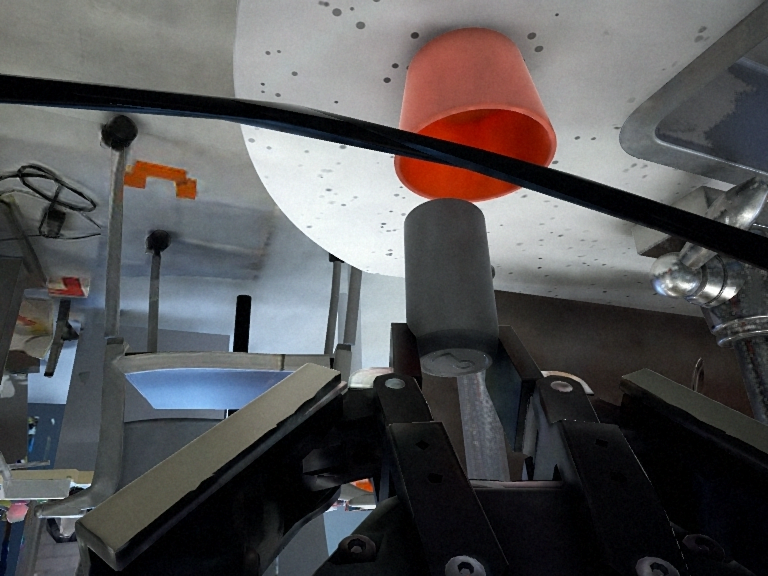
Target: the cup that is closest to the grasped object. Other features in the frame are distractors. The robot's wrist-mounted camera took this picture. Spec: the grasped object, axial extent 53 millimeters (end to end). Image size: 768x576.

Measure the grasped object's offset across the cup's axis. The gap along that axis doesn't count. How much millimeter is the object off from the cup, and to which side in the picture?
12.6 mm to the left
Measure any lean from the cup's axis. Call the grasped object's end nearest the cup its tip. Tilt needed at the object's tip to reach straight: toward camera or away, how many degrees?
Toward, 8°
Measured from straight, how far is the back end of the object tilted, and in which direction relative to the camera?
8°, toward the camera
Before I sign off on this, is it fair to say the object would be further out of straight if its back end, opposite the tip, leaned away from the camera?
No
